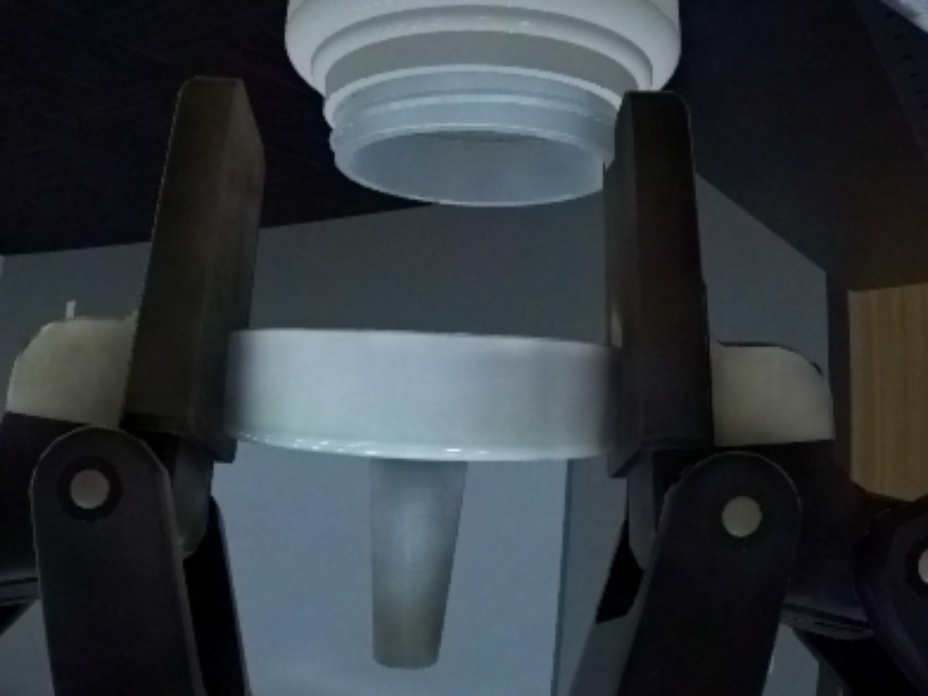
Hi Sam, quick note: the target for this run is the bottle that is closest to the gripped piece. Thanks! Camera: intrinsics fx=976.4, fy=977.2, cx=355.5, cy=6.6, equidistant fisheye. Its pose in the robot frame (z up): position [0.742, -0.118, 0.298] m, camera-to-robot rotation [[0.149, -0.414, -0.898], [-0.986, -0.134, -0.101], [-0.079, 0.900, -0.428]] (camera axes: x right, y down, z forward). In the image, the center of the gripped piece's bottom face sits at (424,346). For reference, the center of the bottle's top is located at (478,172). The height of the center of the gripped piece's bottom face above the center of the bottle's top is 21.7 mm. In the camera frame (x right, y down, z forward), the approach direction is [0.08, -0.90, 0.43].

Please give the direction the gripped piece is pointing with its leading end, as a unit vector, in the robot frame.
[0.03, 0.02, -1.00]
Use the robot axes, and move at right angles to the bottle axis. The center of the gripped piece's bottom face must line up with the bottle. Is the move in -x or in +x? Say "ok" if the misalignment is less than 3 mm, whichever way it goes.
-x
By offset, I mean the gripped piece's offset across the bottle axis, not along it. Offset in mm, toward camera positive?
10 mm
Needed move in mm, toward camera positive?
-10 mm
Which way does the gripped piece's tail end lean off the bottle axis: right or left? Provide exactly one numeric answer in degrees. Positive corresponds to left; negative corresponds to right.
-1
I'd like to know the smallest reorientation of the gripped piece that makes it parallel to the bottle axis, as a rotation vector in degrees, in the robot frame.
[-1, 2, 0]
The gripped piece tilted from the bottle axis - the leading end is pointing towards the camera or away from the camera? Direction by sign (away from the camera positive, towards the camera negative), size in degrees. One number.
-2
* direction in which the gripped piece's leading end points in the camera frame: [0.06, -0.92, 0.40]
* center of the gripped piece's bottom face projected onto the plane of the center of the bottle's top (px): (436,146)
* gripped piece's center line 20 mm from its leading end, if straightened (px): (410,538)
